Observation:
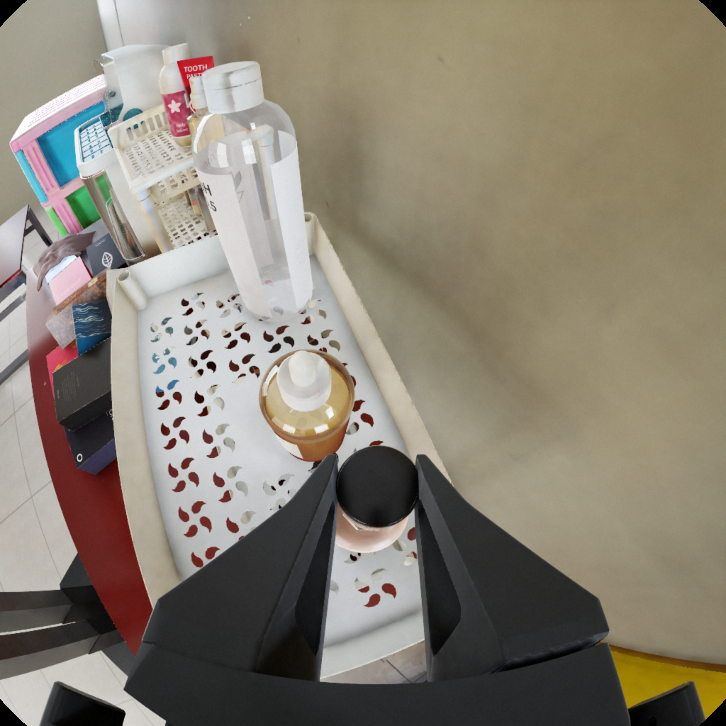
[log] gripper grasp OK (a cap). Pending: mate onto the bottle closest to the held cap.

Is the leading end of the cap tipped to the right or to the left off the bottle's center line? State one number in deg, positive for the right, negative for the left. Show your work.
Leading end at [374, 494]
10 mm back along its center line: [374, 490]
If it were straight, that would be at [377, 491]
The difference has a component of 3.0 px to the left
At about 3.02 px/mm, that's 3.0 / 3.02 = 1.0 mm
Its back end leans asin(1.0 / 10) = 6° that way, so its leading end points to the right
Answer: 6
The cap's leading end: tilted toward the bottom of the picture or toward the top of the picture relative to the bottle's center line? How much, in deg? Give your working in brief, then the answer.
Leading end at [374, 494]
10 mm back along its center line: [374, 490]
If it were straight, that would be at [377, 491]
The difference has a component of 0.9 px toward the top of the picture
At about 2.95 px/mm, that's 0.9 / 2.95 = 0.3 mm
Its back end leans asin(0.3 / 10) = 2° that way, so its leading end points toward the bottom of the picture
Answer: 2 degrees down
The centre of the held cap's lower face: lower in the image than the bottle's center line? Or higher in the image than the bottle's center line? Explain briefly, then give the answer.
Leading end at [374, 494], bottle at [371, 503]
Gap along the axis ≈ 7.0 mm
Pushed straight on, it lands at [372, 496]
Its miss has a component of 7.7 px toward the top of the picture
Scale that way ≈ 2.58 px/mm
Offset = 7.7 / 2.58 = 3.0 mm
Answer: Higher
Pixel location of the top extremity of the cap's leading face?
[374, 459]
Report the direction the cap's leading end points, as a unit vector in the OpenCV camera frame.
[0.02, 0.49, 0.87]
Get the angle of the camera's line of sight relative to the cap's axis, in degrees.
7
